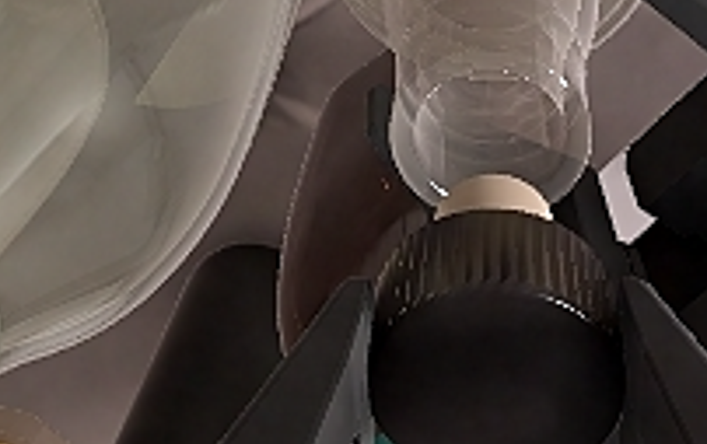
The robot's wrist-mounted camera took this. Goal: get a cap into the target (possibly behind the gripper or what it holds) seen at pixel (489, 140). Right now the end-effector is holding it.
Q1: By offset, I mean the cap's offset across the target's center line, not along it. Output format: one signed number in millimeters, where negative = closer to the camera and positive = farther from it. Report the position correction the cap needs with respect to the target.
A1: -2.1
